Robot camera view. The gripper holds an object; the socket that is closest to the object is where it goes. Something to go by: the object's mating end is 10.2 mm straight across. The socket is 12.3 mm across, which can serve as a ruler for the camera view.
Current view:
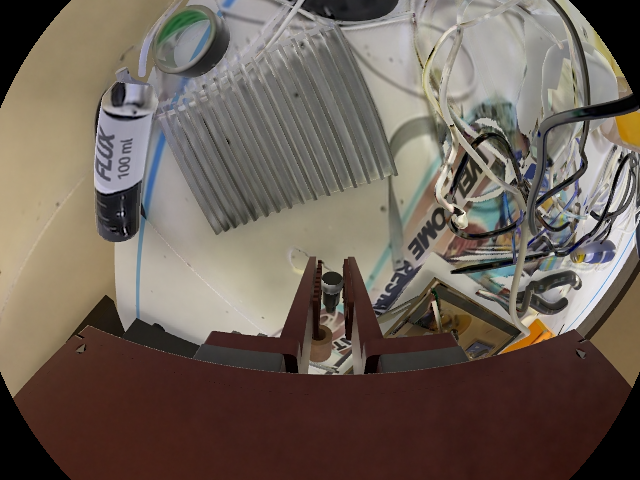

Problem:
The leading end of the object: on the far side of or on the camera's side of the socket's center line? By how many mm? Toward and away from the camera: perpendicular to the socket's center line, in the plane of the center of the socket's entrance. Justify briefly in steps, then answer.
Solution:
Leading end at [330, 309], socket at [318, 334]
Gap along the axis ≈ 34.1 mm
Pushed straight in, it lands at [328, 342]
Its miss has a component of 8.3 px towards the camera
Scale that way ≈ 1.03 px/mm
Offset = 8.3 / 1.03 = 8.1 mm
So: camera's side, 8.1 mm
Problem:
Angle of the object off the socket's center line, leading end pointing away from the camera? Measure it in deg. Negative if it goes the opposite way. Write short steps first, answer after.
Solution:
If it were straight, the object would be seen about 47° from end-on
It's seen about 37° from end-on
Its rear end leans 47 - 37 = 10° towards the camera, so its leading end points away from the camera
So: 10
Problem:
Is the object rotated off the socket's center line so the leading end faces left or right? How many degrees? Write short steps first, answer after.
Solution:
Leading end at [330, 309]
20 mm back along its center line: [331, 287]
If it were straight, that would be at [331, 283]
The difference has a component of 0.1 px left
At about 1.76 px/mm, that's 0.1 / 1.76 = 0.1 mm
Its rear end leans asin(0.1 / 20) = 0° that way
So: 0°
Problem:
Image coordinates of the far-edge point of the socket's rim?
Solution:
[318, 328]
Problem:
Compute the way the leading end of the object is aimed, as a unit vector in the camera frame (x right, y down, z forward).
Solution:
[0.00, 0.80, 0.60]
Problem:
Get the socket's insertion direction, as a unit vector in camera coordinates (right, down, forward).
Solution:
[-0.01, 0.89, 0.45]
